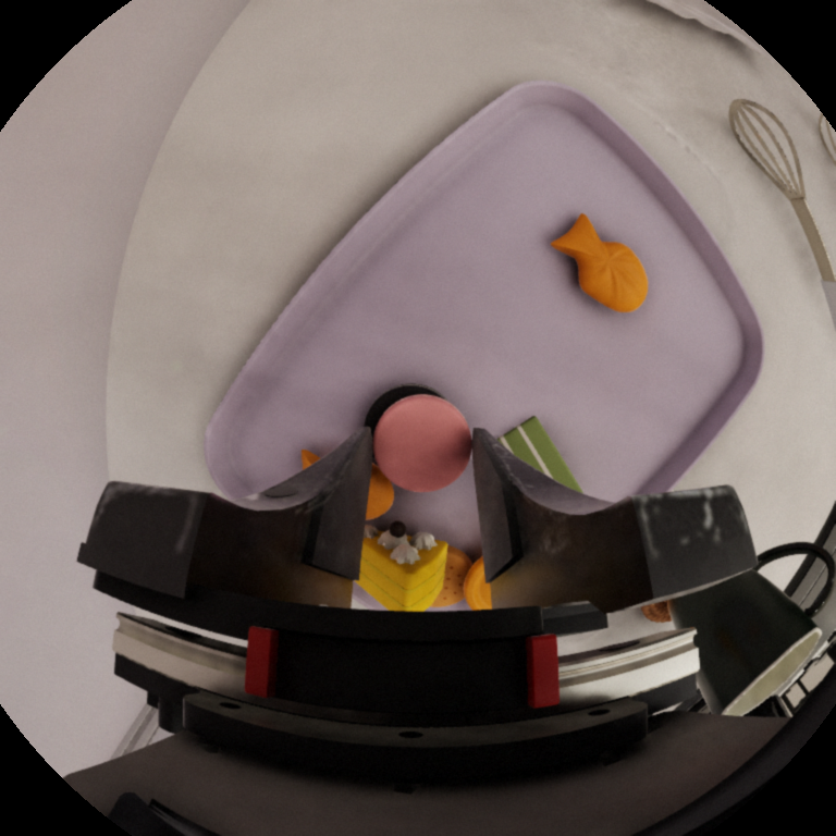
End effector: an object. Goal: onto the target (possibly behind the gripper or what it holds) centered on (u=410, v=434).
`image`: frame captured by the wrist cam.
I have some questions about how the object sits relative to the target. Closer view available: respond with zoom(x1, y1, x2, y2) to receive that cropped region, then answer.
zoom(310, 320, 500, 510)
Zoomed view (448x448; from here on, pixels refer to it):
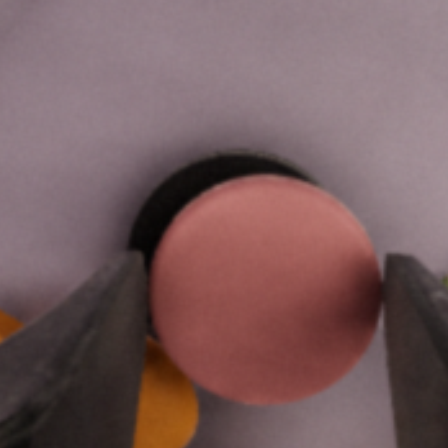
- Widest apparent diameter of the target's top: 226 px
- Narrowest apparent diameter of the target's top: 210 px
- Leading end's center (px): x=266, y=284
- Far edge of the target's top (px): x=217, y=370
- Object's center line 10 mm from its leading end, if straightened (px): x=263, y=301
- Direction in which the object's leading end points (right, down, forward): [0.03, -0.20, 0.98]
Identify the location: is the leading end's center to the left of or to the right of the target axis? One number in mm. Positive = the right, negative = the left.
6.3
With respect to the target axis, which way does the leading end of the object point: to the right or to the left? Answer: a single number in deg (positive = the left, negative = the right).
1
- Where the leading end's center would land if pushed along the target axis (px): x=267, y=275
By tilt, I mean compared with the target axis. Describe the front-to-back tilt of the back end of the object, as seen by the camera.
Leaning toward the camera
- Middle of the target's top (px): x=236, y=270
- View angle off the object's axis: 15°
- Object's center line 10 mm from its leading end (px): x=264, y=297
